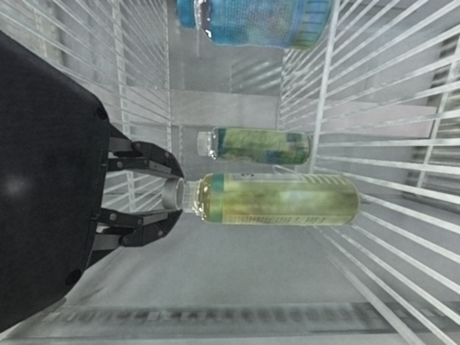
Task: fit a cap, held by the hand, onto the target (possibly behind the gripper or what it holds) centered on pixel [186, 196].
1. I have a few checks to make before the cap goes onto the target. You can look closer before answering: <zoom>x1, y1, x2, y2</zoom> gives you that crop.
<zoom>120, 140, 220, 240</zoom>
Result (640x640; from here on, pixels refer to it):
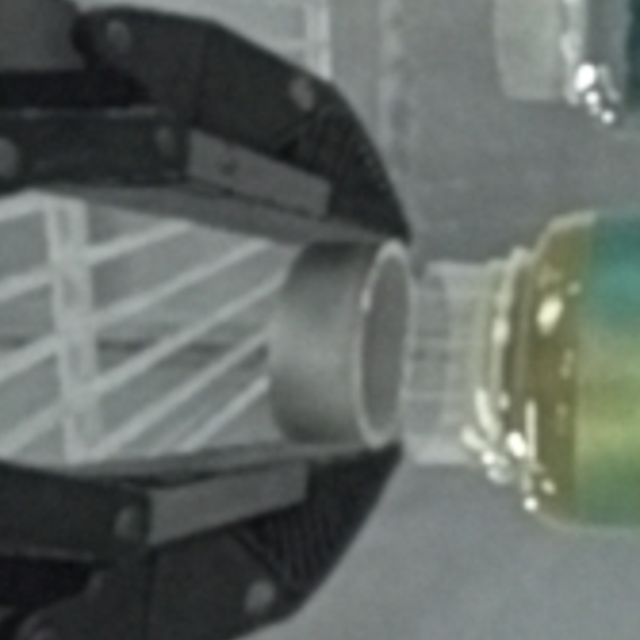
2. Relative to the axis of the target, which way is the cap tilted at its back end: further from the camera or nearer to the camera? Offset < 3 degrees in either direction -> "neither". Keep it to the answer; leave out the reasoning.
neither
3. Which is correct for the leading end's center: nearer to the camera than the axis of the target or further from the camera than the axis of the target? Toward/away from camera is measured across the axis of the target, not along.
further
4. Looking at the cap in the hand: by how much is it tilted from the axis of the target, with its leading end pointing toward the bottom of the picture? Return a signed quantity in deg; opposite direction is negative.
0
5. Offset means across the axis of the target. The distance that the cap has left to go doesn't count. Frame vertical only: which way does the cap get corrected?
Toward the bottom
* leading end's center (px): [388, 342]
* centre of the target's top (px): [427, 359]
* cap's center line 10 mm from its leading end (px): [335, 341]
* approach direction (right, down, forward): [1.00, 0.04, 0.05]
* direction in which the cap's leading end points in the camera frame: [1.00, 0.04, 0.08]
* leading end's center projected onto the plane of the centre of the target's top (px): [454, 344]
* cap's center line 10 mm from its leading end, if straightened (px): [336, 341]
